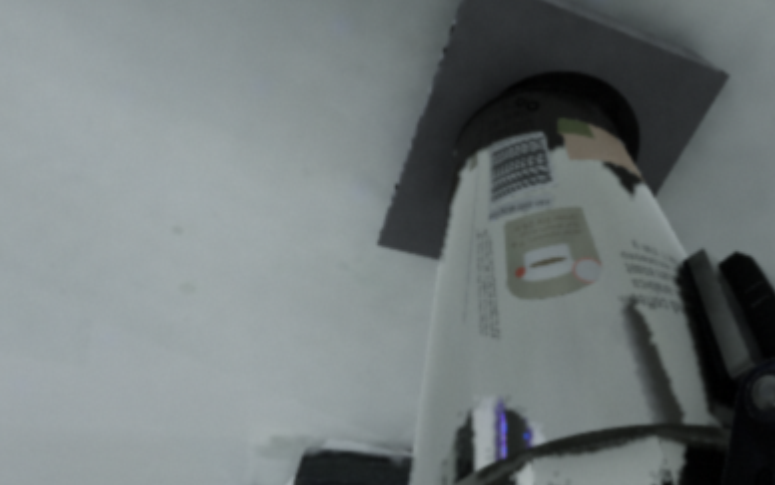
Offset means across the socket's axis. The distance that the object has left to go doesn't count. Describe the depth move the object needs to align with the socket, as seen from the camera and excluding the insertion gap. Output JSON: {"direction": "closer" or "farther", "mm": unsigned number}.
{"direction": "closer", "mm": 3}

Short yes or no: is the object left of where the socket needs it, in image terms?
Yes

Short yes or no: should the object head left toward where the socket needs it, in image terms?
No

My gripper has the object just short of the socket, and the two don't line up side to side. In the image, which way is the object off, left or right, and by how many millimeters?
Left, 9 mm
